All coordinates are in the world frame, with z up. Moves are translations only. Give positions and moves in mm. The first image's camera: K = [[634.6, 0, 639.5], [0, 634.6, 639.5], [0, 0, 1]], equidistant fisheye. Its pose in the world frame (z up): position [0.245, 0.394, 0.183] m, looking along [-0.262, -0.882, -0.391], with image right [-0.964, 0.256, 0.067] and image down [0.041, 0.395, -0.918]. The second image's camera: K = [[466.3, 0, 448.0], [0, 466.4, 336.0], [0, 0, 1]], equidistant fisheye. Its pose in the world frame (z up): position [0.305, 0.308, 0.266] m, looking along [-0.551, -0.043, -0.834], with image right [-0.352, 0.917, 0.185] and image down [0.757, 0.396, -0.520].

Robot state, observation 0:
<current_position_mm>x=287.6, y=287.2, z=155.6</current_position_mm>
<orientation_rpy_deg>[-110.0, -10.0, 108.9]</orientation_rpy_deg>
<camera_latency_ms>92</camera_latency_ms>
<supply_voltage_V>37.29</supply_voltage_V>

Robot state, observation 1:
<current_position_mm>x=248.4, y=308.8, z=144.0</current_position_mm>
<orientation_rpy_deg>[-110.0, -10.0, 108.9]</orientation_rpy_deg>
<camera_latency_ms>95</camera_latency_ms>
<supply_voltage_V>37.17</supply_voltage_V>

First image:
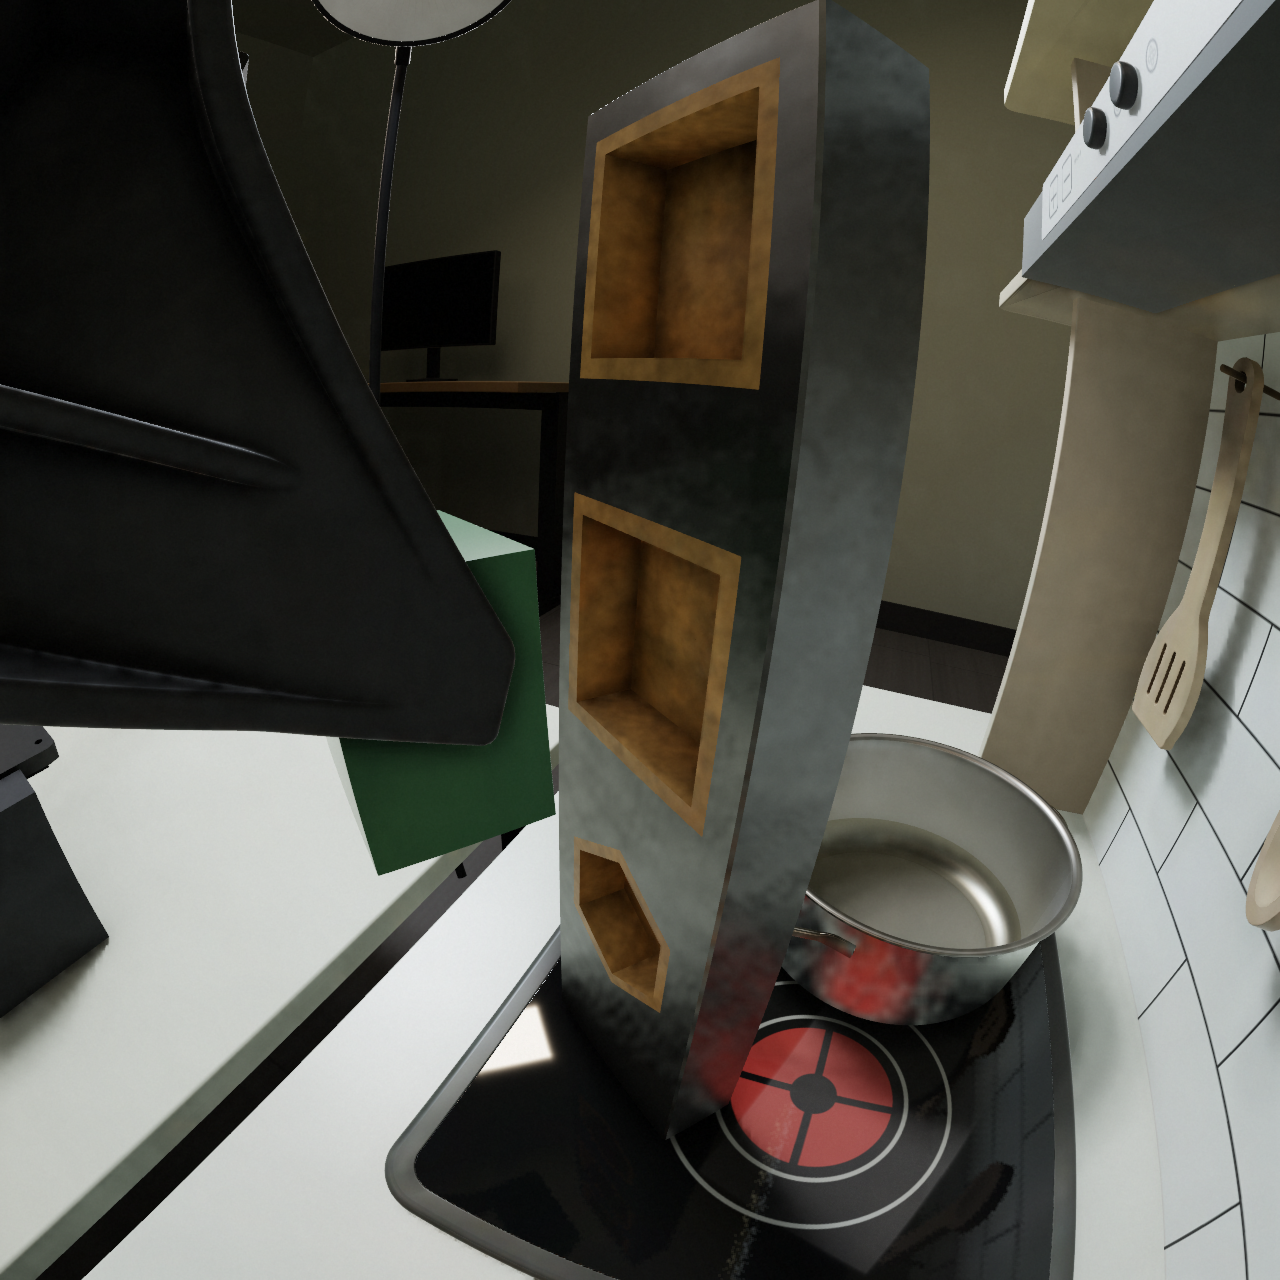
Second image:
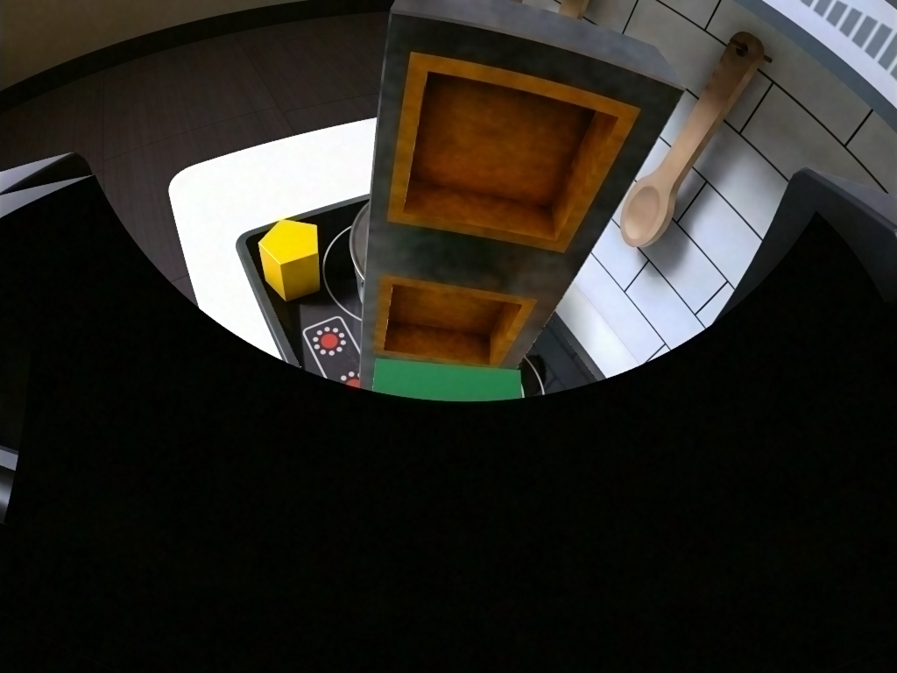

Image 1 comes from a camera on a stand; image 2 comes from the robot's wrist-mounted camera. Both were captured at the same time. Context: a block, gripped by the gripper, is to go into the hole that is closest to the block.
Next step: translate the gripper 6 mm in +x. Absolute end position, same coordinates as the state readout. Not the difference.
x=254.4, y=308.8, z=144.0
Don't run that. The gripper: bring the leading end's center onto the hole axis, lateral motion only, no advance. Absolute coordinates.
x=248.1, y=309.7, z=139.2
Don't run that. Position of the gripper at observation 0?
x=287.6, y=287.2, z=155.6
